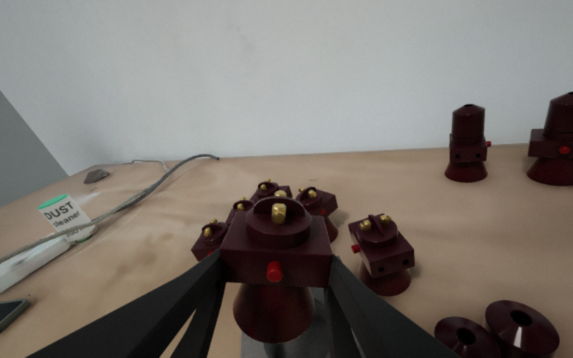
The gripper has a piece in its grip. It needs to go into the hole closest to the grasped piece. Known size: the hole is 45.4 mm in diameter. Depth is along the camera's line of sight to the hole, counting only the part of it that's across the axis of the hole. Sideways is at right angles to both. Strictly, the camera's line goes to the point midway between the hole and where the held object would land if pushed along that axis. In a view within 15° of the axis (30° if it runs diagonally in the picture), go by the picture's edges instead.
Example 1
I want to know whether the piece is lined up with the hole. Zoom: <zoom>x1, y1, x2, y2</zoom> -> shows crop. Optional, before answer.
<zoom>120, 78, 400, 358</zoom>
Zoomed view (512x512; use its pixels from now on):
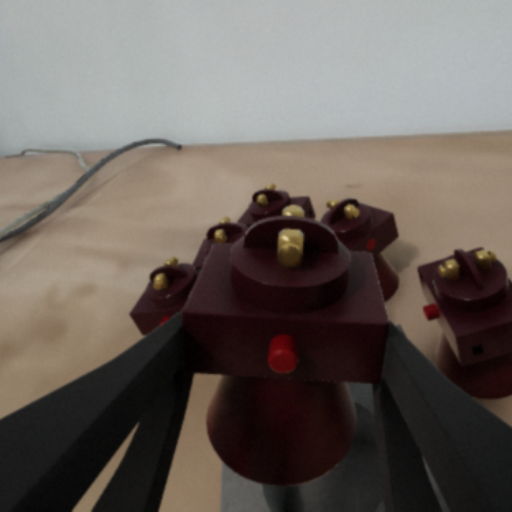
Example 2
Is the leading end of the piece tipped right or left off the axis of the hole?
Left
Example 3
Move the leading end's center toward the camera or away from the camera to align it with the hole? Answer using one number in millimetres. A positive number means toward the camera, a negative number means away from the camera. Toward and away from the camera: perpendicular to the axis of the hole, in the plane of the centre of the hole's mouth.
-2.5
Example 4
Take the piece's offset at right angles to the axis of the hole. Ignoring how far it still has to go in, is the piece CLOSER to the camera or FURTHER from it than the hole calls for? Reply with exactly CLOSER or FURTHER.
CLOSER
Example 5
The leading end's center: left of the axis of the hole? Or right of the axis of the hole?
Left
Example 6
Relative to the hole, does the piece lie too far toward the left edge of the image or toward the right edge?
It lies too far toward the left edge.
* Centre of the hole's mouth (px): (325, 459)
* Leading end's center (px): (282, 412)
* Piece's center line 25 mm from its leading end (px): (285, 345)
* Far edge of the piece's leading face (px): (260, 361)
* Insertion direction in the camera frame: [0.29, 0.85, 0.43]
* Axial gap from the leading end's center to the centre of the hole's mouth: 33.8 mm
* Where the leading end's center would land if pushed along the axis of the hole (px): (313, 476)
